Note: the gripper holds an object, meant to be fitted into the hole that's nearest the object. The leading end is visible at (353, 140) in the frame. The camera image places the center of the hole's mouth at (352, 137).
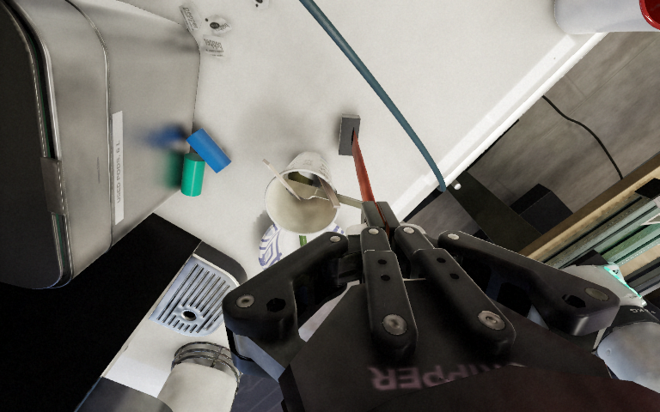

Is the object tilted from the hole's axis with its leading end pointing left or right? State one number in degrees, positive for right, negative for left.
-1
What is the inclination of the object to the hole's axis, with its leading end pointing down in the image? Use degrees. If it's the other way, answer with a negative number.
0
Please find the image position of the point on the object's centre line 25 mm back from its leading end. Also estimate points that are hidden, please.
(354, 145)
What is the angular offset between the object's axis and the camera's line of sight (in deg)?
15°
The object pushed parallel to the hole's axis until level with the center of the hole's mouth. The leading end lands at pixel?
(352, 136)
